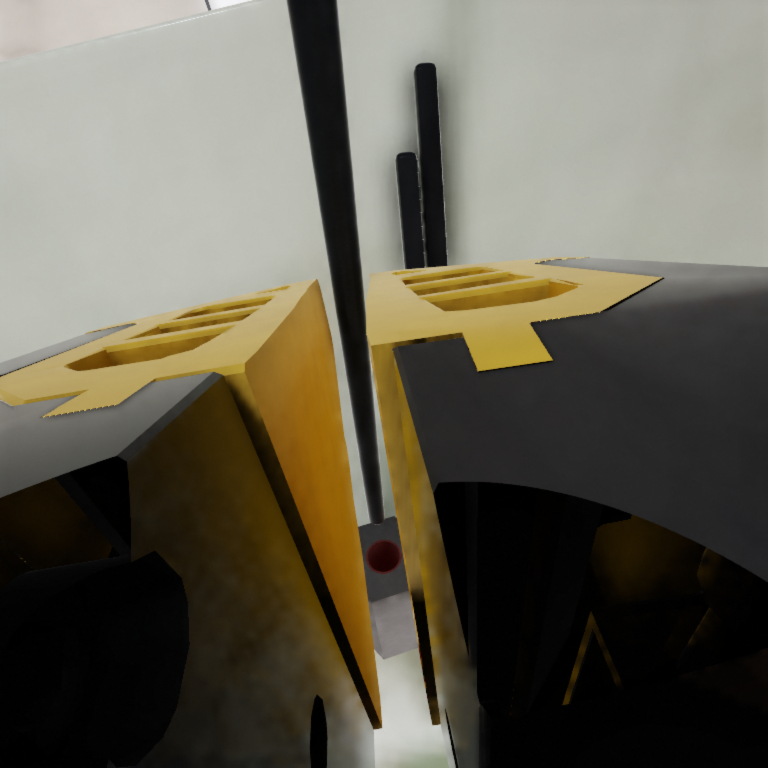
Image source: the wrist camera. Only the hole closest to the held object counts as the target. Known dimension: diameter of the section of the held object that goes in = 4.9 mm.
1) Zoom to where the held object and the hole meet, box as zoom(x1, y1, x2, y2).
zoom(310, 430, 470, 590)
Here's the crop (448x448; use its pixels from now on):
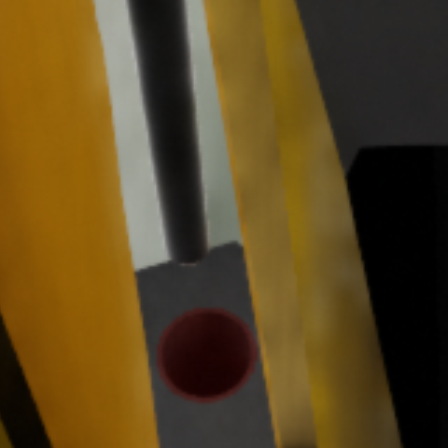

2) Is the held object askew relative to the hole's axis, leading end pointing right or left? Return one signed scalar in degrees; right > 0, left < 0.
-1

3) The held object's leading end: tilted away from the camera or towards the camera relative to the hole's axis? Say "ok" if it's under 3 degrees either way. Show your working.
If it were straight, the held object would be seen about 32° from end-on
It's seen about 36° from end-on
Its back end leans 36 - 32 = 4° away from the camera, so its leading end points towards the camera
Final answer: Towards

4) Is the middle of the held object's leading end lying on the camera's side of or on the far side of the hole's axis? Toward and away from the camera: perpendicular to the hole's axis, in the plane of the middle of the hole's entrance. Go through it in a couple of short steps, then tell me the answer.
Leading end at (188, 253), hole at (206, 353)
Gap along the axis ≈ 10.2 mm
Pushed straight in, it lands at (196, 307)
Its miss has a component of 47.4 px away from the camera
Scale that way ≈ 9.25 px/mm
Offset = 47.4 / 9.25 = 5.1 mm
Final answer: Far side
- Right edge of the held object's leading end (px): (210, 249)
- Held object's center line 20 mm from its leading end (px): (170, 112)
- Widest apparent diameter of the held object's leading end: 46 px
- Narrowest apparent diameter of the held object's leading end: 38 px
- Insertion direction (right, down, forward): [0.08, 0.73, 0.68]
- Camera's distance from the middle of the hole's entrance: 14.1 cm
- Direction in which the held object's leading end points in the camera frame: [0.07, 0.79, 0.61]
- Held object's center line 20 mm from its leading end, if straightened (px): (168, 128)
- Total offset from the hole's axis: 5.1 mm
